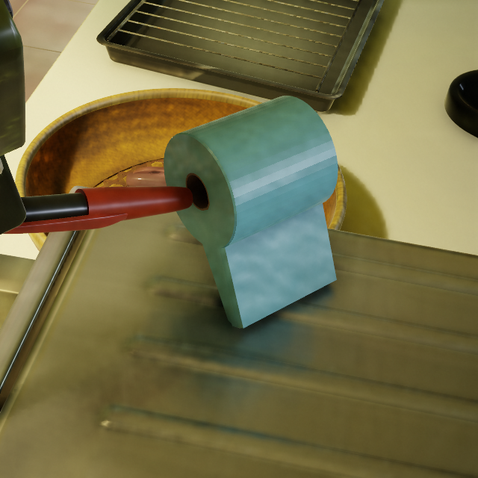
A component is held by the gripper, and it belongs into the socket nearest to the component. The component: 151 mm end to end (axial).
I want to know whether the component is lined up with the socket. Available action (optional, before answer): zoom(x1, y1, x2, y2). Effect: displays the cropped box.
zoom(70, 120, 250, 300)
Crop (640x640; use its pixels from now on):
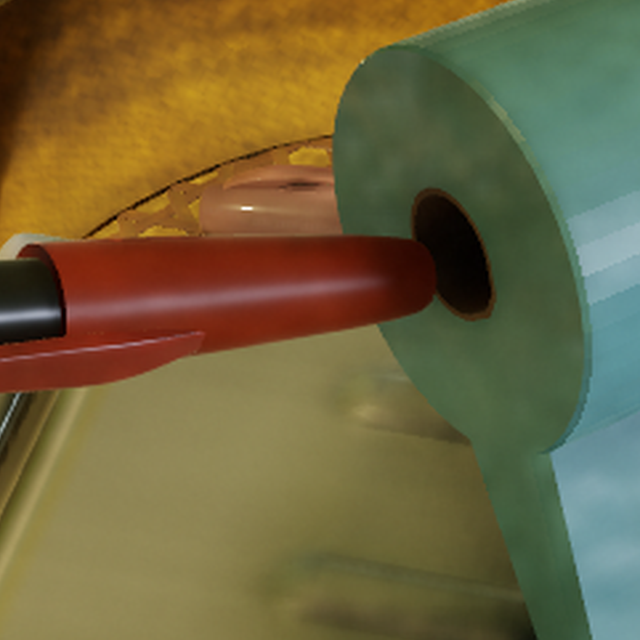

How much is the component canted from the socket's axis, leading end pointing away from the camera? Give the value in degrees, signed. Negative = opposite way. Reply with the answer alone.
5

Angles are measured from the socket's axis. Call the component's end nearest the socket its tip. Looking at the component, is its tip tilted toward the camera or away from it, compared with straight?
away

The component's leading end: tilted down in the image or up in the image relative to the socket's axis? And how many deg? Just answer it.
Down, 15 degrees

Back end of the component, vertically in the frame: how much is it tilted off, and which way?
15°, up

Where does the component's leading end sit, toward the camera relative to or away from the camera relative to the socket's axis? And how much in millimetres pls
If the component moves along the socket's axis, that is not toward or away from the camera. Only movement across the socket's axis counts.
Away, 3.0 mm

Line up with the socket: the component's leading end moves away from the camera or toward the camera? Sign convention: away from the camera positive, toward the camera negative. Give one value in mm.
-3.0
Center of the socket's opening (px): (452, 256)
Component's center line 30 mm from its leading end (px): (114, 302)
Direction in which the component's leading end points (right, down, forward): [0.82, -0.10, 0.57]
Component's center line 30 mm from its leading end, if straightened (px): (128, 394)
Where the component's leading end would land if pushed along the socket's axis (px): (439, 267)
